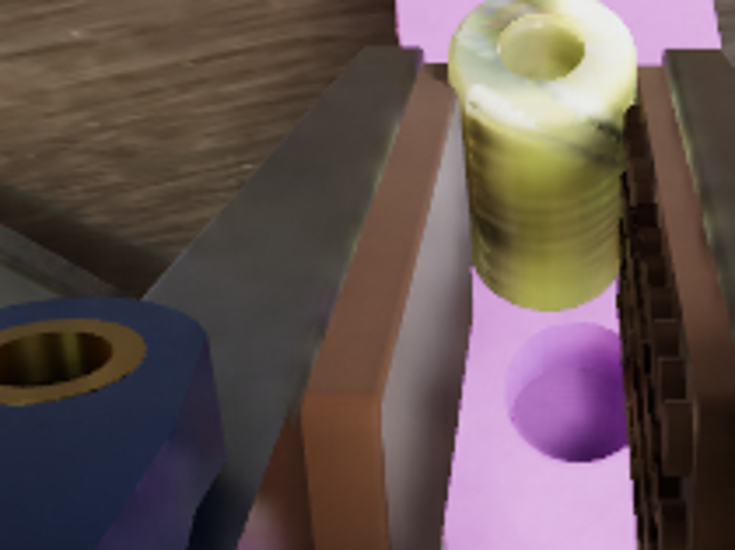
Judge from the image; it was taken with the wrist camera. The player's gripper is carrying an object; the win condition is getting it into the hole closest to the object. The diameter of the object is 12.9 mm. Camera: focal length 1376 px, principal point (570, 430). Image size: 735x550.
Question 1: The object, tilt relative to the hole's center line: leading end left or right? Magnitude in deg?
right, 1°

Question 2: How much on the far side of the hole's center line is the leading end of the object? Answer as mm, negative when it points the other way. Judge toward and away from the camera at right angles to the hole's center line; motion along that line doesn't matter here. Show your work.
Leading end at (548, 251), hole at (577, 390)
Gap along the axis ≈ 38.3 mm
Pushed straight in, it lands at (548, 406)
Its miss has a component of 16.5 px towards the camera
Scale that way ≈ 8.72 px/mm
Offset = 16.5 / 8.72 = 1.9 mm
Answer: -1.9

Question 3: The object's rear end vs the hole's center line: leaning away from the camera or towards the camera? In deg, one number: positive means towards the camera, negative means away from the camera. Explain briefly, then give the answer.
If it were straight, the object would be seen about 26° from end-on
It's seen about 37° from end-on
Its rear end leans 37 - 26 = 11° away from the camera, so its leading end points towards the camera
Answer: -11

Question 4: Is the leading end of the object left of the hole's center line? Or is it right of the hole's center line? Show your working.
Leading end at (548, 251), hole at (577, 390)
Gap along the axis ≈ 38.3 mm
Pushed straight in, it lands at (548, 406)
Its miss has a component of 29.3 px left
Scale that way ≈ 9.25 px/mm
Offset = 29.3 / 9.25 = 3.2 mm
Answer: left
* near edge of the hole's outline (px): (575, 463)
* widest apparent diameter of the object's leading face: 156 px
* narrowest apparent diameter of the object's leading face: 127 px
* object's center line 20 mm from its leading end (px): (544, 77)
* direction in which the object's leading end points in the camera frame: [0.00, 0.49, 0.87]
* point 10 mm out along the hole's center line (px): (579, 357)
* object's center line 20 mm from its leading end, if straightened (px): (548, 122)
